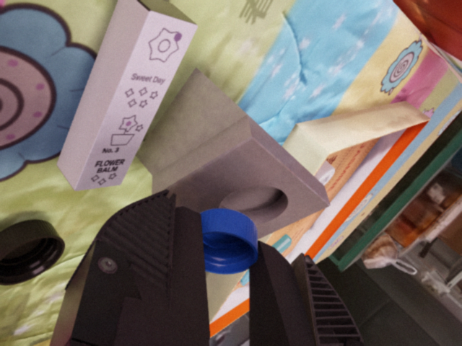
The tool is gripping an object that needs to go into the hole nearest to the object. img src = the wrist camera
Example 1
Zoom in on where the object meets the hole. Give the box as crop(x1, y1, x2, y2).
crop(50, 86, 310, 346)
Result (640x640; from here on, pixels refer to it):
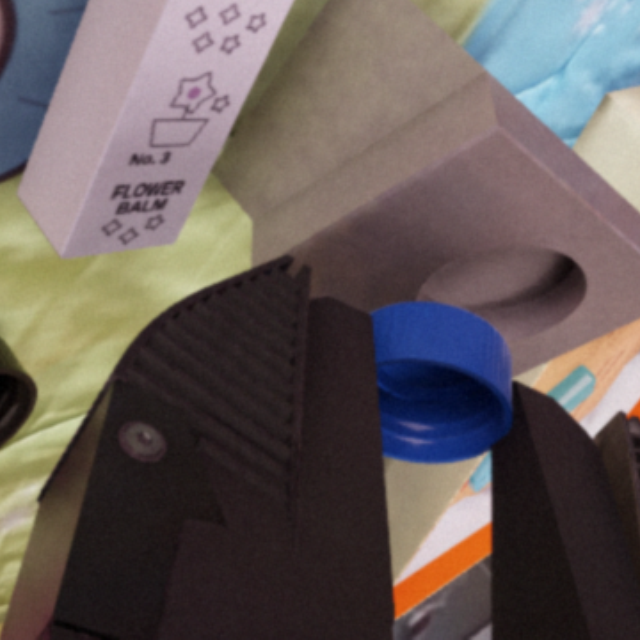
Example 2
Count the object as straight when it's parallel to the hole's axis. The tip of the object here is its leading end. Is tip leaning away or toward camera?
away
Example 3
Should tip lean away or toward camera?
toward
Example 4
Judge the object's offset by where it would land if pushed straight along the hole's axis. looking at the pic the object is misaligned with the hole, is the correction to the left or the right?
to the right
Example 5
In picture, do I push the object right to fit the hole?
Yes
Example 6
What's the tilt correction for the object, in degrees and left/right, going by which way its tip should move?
9.8° left
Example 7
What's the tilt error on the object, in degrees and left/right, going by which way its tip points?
9.8° right
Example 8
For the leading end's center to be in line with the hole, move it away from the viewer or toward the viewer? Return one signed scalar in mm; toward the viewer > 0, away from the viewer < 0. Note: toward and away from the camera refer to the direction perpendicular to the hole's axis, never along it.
-3.4
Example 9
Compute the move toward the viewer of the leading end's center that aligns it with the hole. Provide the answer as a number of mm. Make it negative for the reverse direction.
-3.4
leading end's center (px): (428, 351)
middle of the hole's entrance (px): (501, 297)
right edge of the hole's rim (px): (586, 285)
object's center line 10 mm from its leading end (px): (423, 395)
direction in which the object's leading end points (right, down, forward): [0.08, -0.69, 0.72]
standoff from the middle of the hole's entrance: 11.8 mm
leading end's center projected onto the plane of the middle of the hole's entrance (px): (422, 299)
